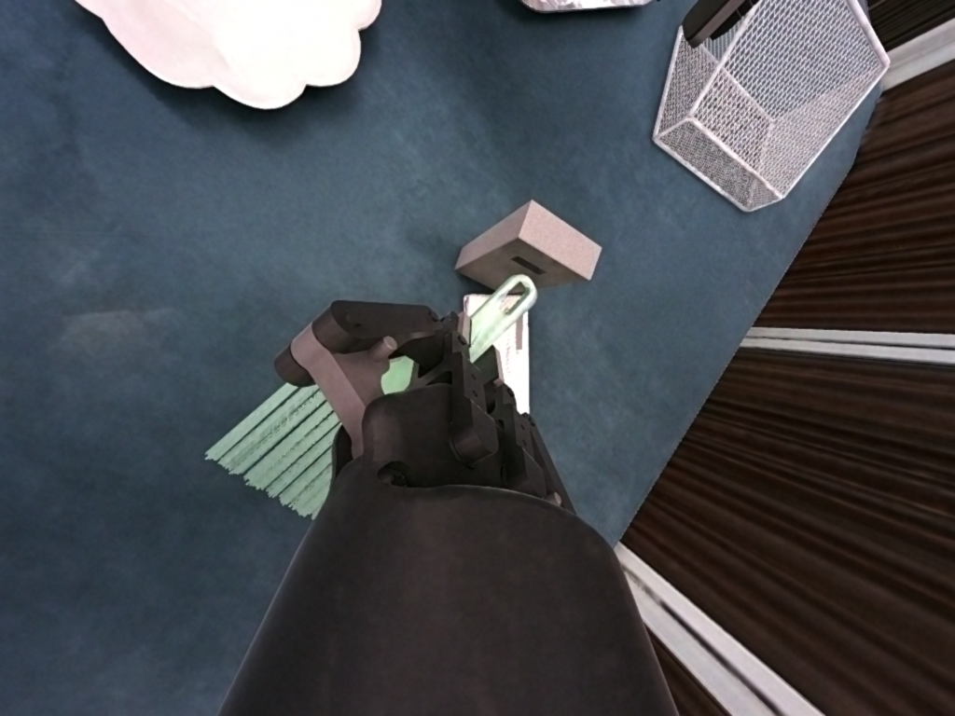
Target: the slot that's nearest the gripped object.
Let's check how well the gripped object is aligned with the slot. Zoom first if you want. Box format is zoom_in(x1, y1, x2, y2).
zoom_in(430, 240, 580, 390)
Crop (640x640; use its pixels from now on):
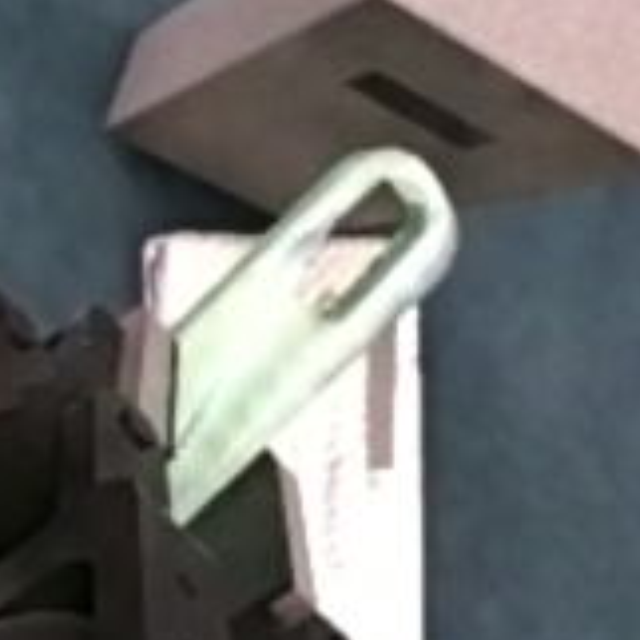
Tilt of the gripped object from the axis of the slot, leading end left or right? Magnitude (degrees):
Right, 26°
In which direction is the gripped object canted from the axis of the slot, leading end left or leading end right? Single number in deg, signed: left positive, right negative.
-26
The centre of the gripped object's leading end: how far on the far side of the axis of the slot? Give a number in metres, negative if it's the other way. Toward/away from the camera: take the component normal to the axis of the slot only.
0.0005
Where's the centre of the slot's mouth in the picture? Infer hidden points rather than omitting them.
(421, 112)
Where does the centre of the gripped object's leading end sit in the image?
(428, 182)
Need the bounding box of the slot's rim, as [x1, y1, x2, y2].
[342, 69, 501, 150]
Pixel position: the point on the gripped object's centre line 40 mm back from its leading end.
(232, 369)
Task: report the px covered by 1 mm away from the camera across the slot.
2.6
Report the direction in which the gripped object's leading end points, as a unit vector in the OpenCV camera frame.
[0.72, -0.69, 0.05]
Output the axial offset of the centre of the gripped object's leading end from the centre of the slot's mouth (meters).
0.0094 m
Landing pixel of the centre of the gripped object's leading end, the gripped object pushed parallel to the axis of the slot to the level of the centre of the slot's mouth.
(449, 123)
